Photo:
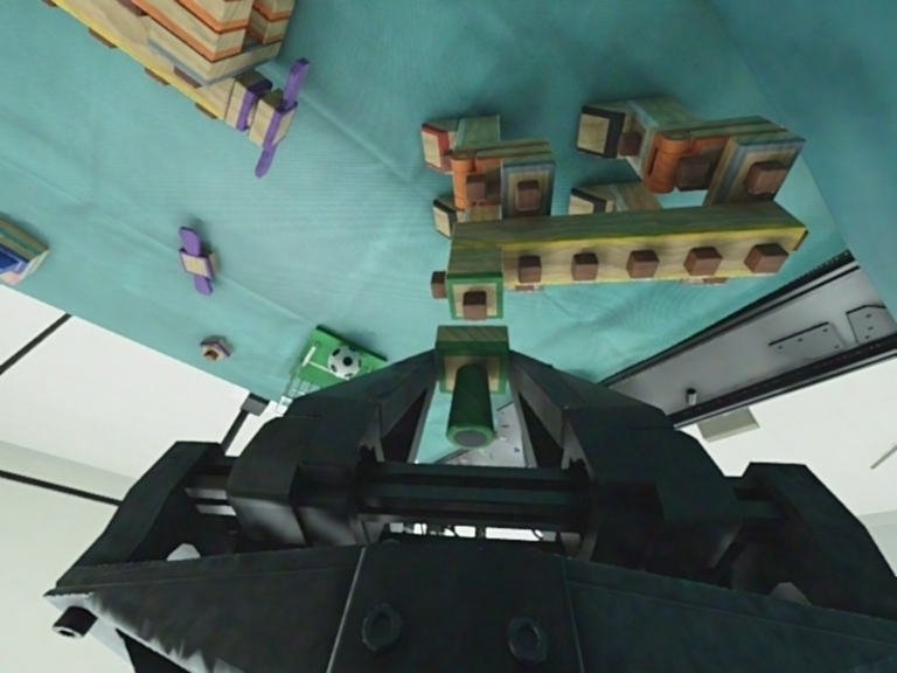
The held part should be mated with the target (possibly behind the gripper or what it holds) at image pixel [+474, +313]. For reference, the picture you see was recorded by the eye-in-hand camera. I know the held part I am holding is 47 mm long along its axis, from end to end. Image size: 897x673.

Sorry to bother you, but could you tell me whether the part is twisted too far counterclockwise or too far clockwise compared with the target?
Clockwise
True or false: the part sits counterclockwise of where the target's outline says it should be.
False.
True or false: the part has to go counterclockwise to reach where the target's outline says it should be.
True.
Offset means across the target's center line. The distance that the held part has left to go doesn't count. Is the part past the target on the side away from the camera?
No
